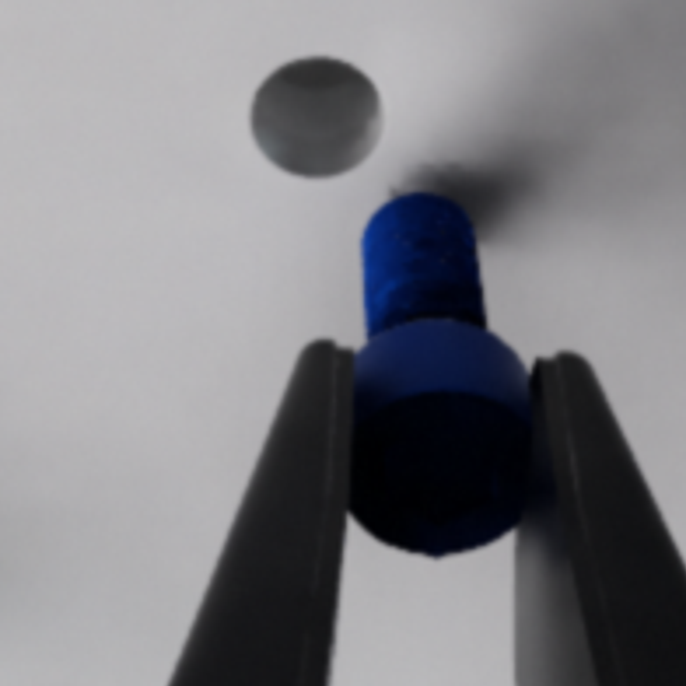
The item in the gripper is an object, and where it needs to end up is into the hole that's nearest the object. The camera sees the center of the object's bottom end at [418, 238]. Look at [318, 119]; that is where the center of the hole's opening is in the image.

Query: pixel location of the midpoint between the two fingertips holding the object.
[430, 376]
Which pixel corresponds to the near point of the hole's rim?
[313, 58]
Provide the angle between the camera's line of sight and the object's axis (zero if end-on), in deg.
30
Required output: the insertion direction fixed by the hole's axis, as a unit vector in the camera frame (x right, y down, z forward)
[-0.01, -0.53, 0.85]
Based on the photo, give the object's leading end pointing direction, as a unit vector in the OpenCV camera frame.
[-0.02, -0.54, 0.84]
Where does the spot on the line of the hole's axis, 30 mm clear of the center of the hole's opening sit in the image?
[322, 358]
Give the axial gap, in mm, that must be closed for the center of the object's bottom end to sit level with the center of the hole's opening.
1.6 mm
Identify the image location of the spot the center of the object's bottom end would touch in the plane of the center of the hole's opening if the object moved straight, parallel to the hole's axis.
[416, 226]
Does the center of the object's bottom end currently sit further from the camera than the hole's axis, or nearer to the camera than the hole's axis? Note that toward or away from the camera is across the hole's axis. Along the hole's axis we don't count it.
Further
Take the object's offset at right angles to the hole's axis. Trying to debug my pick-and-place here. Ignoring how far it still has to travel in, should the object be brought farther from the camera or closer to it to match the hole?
Closer
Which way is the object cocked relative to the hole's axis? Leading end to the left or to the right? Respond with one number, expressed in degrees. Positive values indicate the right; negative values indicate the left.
0
